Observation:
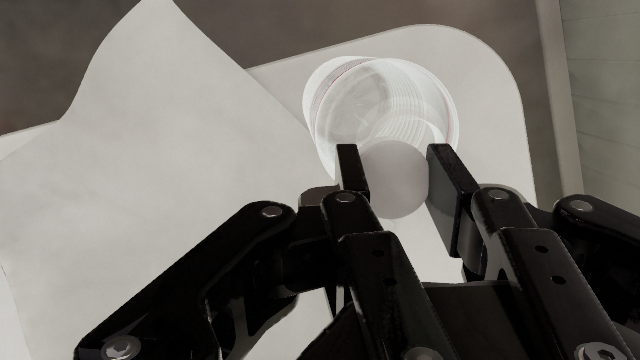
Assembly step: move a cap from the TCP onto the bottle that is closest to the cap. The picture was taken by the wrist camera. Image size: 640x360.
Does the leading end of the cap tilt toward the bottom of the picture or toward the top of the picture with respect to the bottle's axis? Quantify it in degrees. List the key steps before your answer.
Leading end at (385, 174)
10 mm back along its center line: (390, 179)
If it were straight, that would be at (392, 182)
The difference has a component of 2.5 px toward the top of the picture
At about 2.88 px/mm, that's 2.5 / 2.88 = 0.9 mm
Its rear end leans asin(0.9 / 10) = 5° that way, so its leading end points toward the bottom of the picture
Answer: Down, 5°
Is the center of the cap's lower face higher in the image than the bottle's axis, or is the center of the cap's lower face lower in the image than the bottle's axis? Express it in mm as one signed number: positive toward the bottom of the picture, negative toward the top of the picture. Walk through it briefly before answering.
Leading end at (385, 174), bottle at (405, 146)
Gap along the axis ≈ 15.0 mm
Pushed straight on, it lands at (377, 165)
Its miss has a component of 18.5 px toward the bottom of the picture
Scale that way ≈ 2.55 px/mm
Offset = 18.5 / 2.55 = 7.3 mm
Answer: 7.3
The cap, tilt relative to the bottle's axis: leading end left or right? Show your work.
Leading end at (385, 174)
10 mm back along its center line: (390, 179)
If it were straight, that would be at (392, 182)
The difference has a component of 1.6 px left
At about 2.93 px/mm, that's 1.6 / 2.93 = 0.5 mm
Its rear end leans asin(0.5 / 10) = 3° that way, so its leading end points right
Answer: Right
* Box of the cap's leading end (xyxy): [347, 136, 424, 212]
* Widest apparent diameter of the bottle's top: 76 px
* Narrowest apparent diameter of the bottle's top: 71 px
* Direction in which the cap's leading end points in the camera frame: [-0.03, -0.17, 0.99]
